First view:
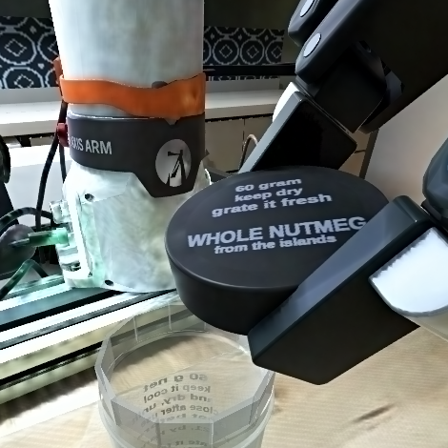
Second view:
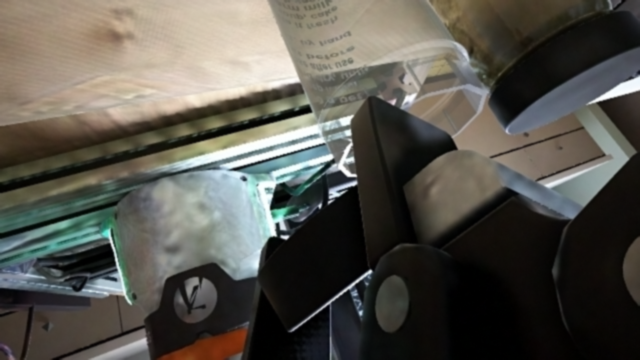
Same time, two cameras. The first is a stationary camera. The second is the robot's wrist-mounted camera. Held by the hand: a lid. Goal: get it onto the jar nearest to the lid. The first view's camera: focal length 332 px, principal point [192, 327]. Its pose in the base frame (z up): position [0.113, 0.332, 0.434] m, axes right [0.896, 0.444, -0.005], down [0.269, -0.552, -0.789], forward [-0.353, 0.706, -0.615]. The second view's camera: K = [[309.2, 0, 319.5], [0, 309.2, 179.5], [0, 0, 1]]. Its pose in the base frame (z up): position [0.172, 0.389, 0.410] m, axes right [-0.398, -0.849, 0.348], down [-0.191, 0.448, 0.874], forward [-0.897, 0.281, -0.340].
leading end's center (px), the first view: [270, 262]
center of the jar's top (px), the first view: [186, 350]
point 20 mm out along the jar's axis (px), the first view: [184, 280]
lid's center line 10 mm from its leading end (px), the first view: [270, 228]
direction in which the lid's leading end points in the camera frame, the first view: [0.19, 0.65, 0.73]
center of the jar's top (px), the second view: [410, 138]
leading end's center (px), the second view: [344, 221]
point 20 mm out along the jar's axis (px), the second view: [443, 201]
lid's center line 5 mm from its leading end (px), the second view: [356, 237]
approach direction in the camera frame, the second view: [-0.35, -0.87, 0.34]
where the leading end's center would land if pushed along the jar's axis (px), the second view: [322, 167]
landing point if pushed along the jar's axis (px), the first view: [263, 313]
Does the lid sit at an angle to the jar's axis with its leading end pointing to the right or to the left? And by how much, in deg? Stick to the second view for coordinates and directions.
left, 14°
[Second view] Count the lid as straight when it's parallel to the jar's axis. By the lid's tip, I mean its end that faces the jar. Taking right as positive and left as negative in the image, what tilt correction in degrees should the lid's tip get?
14°
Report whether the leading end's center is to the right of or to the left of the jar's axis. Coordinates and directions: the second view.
left
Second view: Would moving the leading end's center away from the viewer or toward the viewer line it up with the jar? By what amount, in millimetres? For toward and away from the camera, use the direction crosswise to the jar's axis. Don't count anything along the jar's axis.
away, 9.6 mm
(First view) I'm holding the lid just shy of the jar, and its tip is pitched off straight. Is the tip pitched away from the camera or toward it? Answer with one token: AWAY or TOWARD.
AWAY
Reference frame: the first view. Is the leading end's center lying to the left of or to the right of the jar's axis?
right
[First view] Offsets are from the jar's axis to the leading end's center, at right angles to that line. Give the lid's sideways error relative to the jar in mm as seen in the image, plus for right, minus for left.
+19.7 mm
